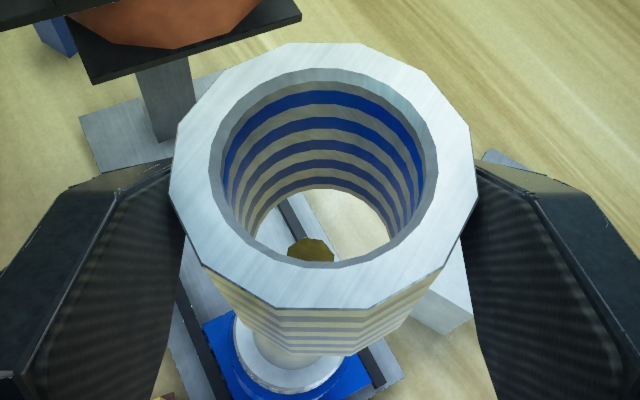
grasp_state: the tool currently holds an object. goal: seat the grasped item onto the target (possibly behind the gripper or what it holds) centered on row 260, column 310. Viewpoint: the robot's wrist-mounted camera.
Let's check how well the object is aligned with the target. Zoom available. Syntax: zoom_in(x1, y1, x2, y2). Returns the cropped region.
zoom_in(230, 110, 520, 400)
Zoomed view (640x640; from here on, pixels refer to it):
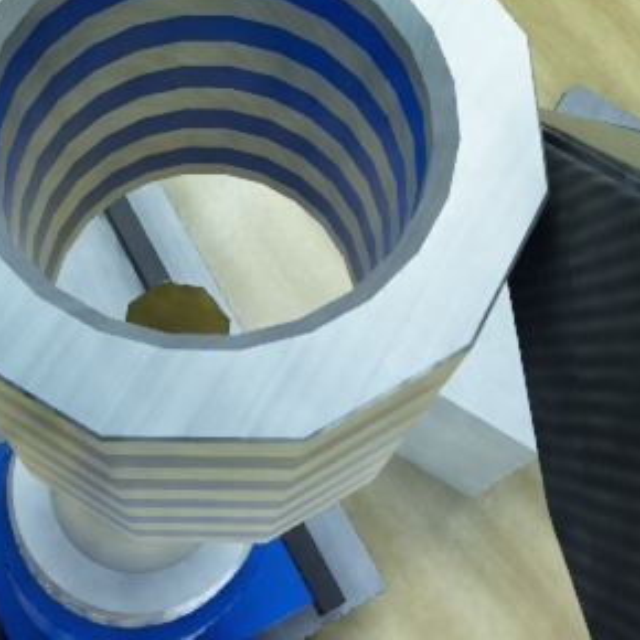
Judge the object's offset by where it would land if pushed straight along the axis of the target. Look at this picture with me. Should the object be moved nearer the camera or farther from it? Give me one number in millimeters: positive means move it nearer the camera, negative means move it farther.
+1.0 mm
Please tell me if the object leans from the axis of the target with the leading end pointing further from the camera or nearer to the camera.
further
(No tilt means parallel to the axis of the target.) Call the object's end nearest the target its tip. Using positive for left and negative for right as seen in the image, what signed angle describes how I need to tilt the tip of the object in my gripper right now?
6°
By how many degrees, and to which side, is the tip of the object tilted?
6° to the right
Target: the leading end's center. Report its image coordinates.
(203, 315)
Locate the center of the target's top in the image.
(177, 331)
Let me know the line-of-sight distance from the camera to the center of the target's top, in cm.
12.0 cm
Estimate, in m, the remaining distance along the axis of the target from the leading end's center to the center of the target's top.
0.0045 m
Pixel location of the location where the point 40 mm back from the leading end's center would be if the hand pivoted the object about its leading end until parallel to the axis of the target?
(264, 125)
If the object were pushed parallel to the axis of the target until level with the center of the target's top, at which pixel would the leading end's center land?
(199, 329)
